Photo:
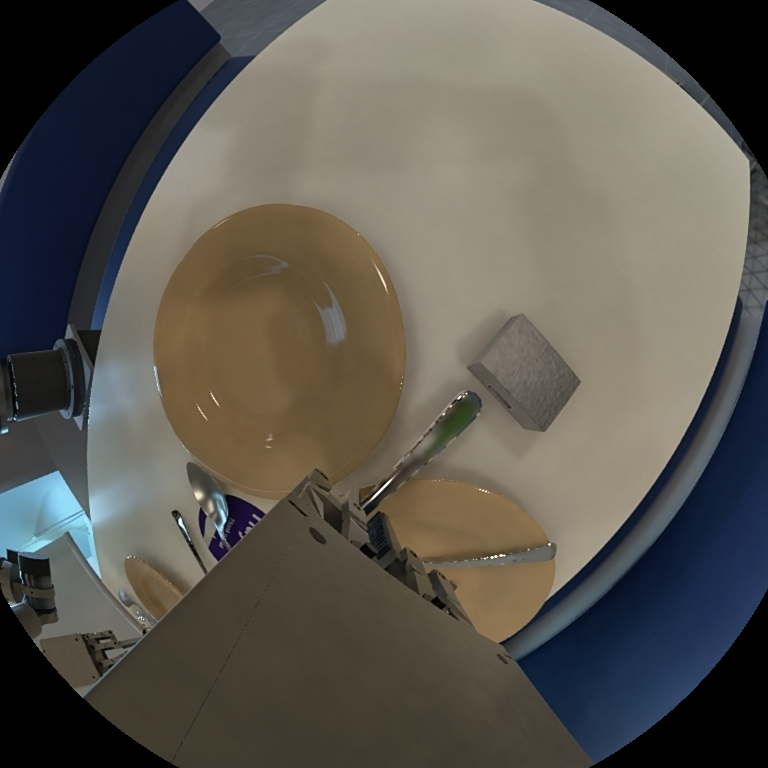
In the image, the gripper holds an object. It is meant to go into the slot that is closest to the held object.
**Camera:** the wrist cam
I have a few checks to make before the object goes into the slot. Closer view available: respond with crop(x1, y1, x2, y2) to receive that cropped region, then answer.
crop(400, 310, 580, 490)
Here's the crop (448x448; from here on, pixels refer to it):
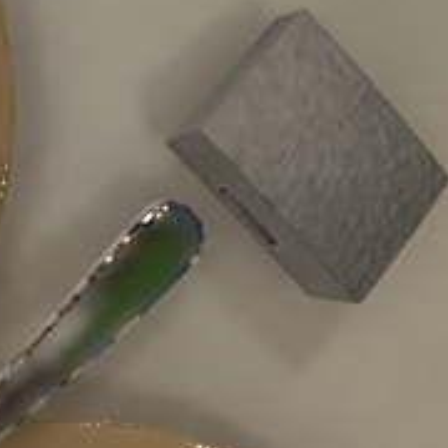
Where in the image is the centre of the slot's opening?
[248, 216]
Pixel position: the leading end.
[191, 212]
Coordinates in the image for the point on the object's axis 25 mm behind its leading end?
[123, 285]
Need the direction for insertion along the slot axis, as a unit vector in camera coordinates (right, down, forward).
[0.70, -0.71, 0.07]
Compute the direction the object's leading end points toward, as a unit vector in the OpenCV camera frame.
[0.71, -0.70, 0.07]
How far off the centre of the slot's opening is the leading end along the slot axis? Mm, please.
8.1 mm
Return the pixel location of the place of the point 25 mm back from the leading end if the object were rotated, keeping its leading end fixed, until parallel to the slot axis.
[124, 286]
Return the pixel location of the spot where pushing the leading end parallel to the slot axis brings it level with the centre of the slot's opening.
[212, 189]
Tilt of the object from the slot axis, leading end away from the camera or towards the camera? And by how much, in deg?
0.7° away
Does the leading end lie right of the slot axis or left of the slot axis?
left
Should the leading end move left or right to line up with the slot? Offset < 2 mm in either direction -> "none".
right
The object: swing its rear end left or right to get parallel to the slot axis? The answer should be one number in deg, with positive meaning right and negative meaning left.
0.6
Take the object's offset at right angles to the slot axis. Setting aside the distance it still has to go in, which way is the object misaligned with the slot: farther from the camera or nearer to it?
Farther
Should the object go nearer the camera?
Yes
